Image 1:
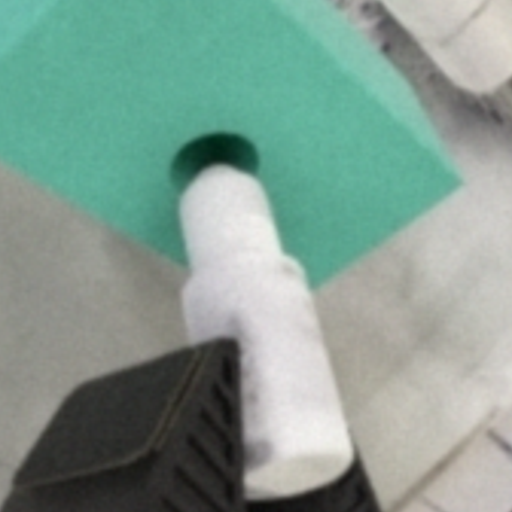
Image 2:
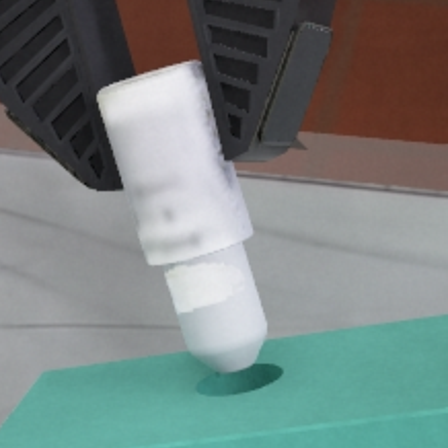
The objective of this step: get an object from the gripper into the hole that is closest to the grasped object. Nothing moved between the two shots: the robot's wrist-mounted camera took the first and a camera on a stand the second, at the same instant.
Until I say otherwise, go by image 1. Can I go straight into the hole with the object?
No. Swing the object's tail end 7.4° towards the camera, pivoting on its leading end. Then slide it straight in.
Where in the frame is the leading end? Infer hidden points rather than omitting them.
(215,176)
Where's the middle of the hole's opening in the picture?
(214,167)
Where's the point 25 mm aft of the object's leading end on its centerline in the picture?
(247,307)
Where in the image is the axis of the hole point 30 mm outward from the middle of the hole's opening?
(256,309)
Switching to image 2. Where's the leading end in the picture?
(236,368)
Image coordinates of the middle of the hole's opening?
(239,379)
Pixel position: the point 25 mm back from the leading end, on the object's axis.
(194,228)
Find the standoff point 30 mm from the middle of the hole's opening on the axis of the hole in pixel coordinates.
(200,211)
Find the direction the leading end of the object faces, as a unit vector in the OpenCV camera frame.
[0.30, 0.95, 0.08]
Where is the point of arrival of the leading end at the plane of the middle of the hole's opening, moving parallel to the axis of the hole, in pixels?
(239,379)
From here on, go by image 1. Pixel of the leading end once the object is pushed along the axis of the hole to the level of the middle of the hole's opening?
(213,168)
